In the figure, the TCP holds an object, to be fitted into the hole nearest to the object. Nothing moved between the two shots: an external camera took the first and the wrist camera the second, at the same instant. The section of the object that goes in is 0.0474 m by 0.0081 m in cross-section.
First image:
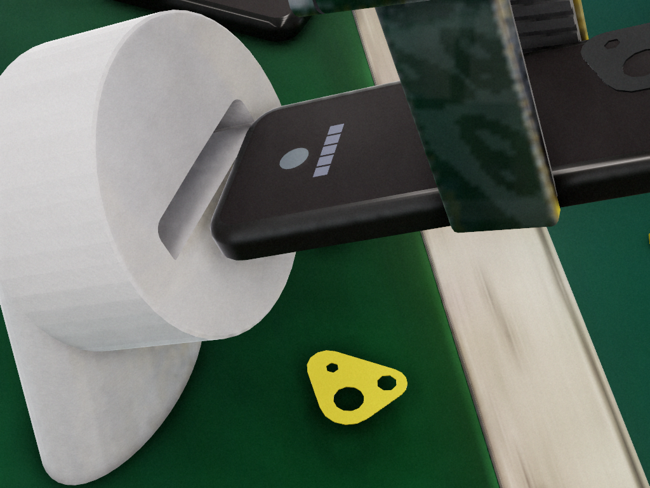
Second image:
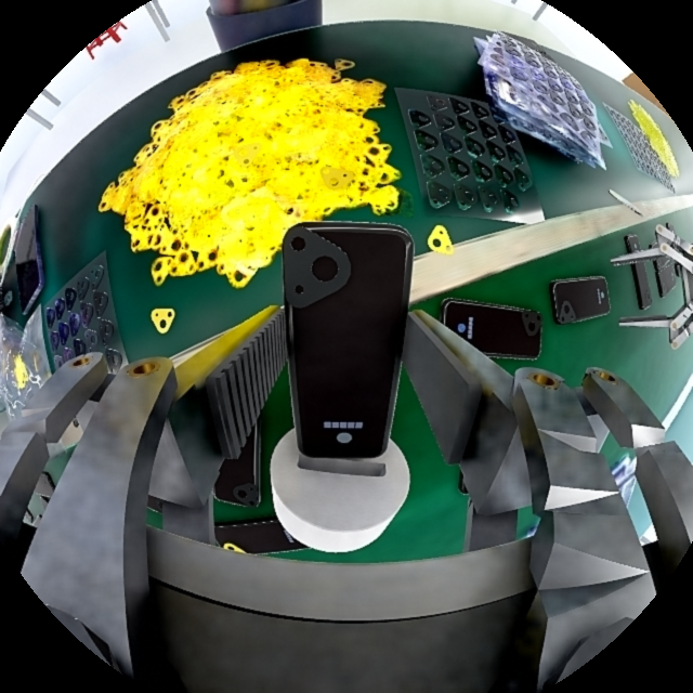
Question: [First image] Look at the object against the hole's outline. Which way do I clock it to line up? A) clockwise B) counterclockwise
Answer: A

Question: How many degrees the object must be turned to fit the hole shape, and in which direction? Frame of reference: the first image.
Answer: 2° clockwise

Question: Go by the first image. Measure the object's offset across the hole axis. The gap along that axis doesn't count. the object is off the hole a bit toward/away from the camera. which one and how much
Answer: away, 3 mm

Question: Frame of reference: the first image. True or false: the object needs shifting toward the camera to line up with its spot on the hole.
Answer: True

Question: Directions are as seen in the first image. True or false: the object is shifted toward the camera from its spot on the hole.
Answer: False

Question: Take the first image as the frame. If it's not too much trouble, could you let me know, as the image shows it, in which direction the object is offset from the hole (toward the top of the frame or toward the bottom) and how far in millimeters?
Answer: Toward the bottom of the frame, 4 mm

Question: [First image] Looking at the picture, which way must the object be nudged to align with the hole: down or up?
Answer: Up

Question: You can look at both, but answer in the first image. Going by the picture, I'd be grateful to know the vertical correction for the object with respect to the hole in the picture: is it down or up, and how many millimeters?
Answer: Up, 4 mm

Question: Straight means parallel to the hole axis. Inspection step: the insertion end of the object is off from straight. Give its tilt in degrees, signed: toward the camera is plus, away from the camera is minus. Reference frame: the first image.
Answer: 8°
